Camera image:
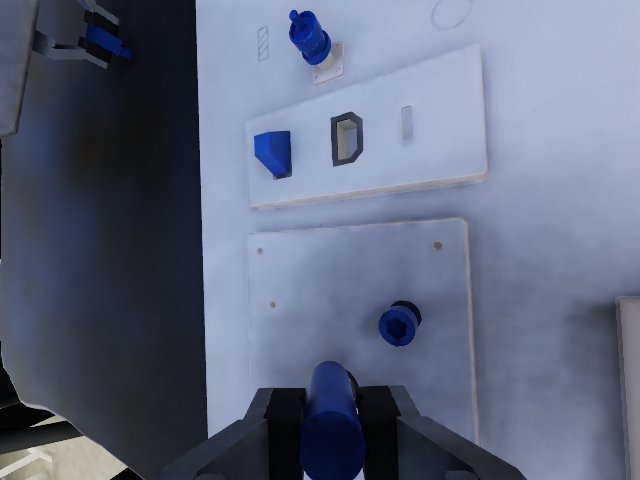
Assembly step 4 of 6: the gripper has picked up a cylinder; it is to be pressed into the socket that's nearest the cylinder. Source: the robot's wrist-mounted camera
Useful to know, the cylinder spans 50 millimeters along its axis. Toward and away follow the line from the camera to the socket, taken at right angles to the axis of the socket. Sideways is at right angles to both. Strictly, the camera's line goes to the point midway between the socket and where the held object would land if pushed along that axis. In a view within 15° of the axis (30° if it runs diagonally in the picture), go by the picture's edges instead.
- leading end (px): [329, 380]
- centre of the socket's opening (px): [338, 389]
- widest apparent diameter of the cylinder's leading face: 41 px
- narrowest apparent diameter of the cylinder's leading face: 38 px
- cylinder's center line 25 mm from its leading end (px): [330, 405]
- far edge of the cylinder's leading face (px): [318, 397]
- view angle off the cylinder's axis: 16.6°
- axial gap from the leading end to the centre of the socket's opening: 12.2 mm
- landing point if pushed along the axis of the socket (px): [341, 368]
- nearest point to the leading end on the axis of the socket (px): [327, 404]
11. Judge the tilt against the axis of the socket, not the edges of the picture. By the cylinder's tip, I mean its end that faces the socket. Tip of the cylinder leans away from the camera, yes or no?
Yes
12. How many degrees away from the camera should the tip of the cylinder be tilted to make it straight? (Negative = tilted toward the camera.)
-25.4°
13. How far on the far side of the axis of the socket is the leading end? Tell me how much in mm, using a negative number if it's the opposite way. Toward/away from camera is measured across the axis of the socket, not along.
-9.1
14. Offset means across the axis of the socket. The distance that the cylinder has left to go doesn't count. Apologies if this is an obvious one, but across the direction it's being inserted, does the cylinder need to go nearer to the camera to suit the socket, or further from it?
further
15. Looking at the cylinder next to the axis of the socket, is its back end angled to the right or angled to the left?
right
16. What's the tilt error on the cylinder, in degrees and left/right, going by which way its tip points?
12.8° left
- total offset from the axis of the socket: 10.5 mm
